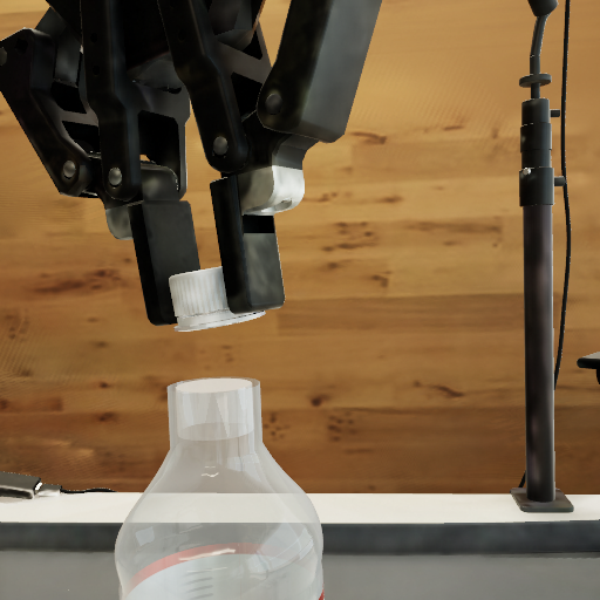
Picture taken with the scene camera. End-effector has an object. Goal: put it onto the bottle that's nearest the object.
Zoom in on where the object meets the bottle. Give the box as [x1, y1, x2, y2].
[130, 210, 350, 430]
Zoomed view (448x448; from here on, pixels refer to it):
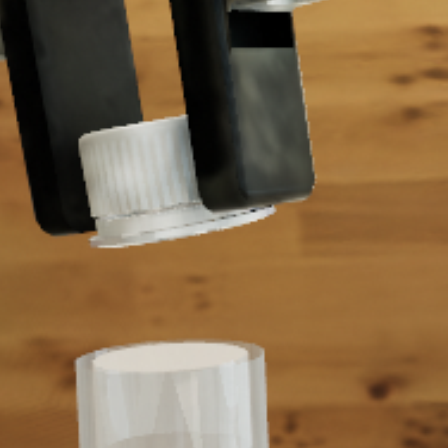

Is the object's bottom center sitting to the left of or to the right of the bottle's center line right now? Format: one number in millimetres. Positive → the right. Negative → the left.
2.7

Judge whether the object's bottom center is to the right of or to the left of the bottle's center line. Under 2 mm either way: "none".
right

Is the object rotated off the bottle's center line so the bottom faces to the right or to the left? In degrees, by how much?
8° right

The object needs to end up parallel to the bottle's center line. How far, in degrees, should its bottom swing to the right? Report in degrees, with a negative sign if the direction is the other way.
-8

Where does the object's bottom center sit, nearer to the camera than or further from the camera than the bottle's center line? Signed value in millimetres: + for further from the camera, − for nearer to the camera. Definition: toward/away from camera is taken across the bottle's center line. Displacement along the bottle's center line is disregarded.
4.7

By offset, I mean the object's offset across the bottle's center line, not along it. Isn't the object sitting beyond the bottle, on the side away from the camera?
Yes

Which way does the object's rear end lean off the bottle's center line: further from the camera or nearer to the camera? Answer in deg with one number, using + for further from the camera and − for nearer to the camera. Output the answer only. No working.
1
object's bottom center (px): (184, 231)
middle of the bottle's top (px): (170, 355)
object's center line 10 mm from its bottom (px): (171, 164)
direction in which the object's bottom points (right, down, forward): [0.17, 0.98, 0.05]
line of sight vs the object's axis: 86°
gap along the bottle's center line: 17.4 mm
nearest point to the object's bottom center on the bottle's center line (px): (165, 235)
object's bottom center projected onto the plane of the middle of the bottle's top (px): (189, 349)
